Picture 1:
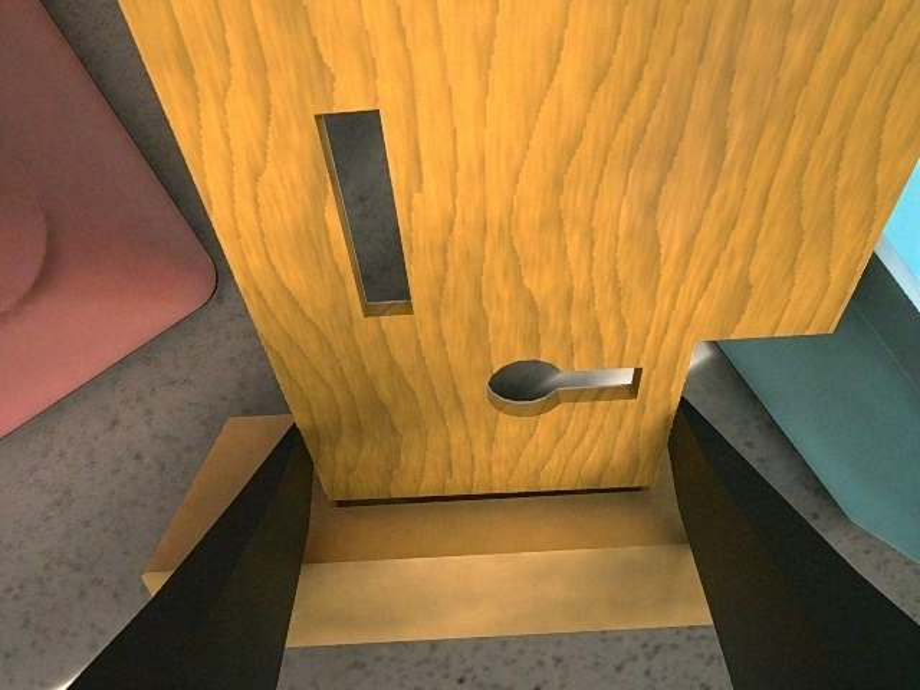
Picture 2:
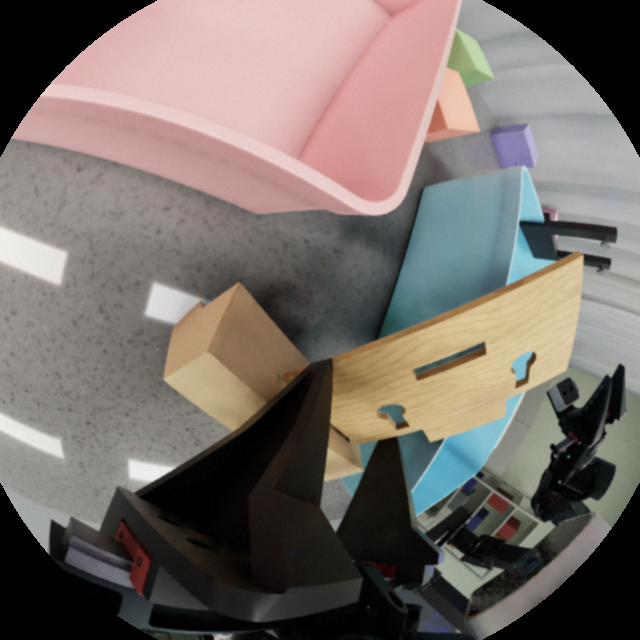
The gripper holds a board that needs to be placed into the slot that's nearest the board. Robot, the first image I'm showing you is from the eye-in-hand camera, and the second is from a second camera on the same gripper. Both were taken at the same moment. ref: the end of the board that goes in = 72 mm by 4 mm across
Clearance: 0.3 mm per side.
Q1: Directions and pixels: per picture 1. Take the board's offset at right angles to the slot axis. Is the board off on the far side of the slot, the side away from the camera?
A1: No
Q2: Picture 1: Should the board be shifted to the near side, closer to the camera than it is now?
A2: No
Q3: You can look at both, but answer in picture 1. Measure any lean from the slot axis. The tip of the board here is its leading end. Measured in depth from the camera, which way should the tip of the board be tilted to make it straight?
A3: Toward the camera
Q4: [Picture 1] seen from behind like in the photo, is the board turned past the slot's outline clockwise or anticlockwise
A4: clockwise
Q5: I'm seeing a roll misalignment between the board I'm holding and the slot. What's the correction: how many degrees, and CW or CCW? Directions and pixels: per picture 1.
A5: 2° CCW
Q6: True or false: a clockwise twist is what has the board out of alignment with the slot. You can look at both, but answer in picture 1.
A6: True
